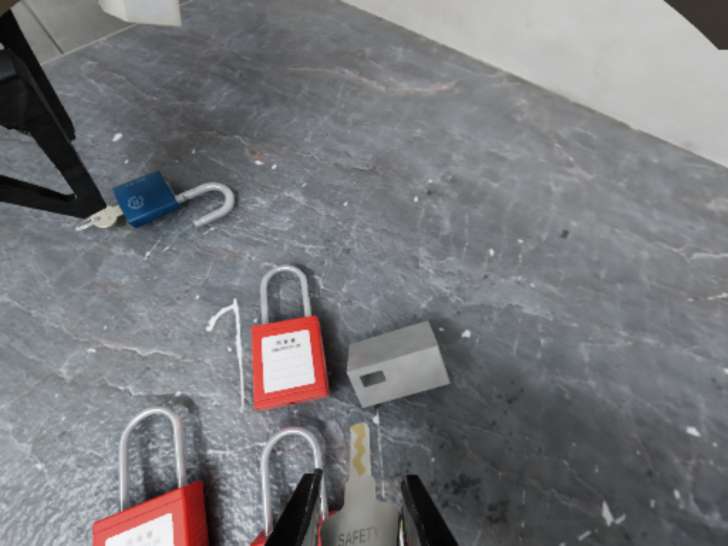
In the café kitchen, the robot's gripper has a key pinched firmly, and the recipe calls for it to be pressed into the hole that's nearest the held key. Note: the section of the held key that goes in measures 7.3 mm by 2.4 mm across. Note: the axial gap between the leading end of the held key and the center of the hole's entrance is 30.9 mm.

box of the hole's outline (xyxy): [359, 369, 386, 387]
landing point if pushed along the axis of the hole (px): [361, 375]
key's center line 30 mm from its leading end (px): [359, 504]
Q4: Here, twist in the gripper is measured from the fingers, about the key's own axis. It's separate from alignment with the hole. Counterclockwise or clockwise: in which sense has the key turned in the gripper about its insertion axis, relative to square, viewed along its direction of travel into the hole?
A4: Counterclockwise
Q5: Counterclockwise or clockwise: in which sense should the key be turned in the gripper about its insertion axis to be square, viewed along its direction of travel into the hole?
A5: Clockwise
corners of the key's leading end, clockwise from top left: [350, 425], [366, 420], [368, 425], [352, 429]
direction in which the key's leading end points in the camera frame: [-0.01, -0.32, 0.95]
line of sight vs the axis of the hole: 38°
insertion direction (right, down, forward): [0.01, -0.31, 0.95]
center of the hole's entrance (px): [373, 378]
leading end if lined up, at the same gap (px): [374, 428]
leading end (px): [359, 425]
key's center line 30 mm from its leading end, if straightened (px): [356, 504]
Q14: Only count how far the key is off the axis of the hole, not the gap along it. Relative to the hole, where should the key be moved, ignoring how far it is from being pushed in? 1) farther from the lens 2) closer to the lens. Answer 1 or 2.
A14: 1
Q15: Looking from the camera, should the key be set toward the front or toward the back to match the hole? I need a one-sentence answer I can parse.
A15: It should be set toward the back.
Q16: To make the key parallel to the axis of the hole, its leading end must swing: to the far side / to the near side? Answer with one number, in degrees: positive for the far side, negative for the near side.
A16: 0
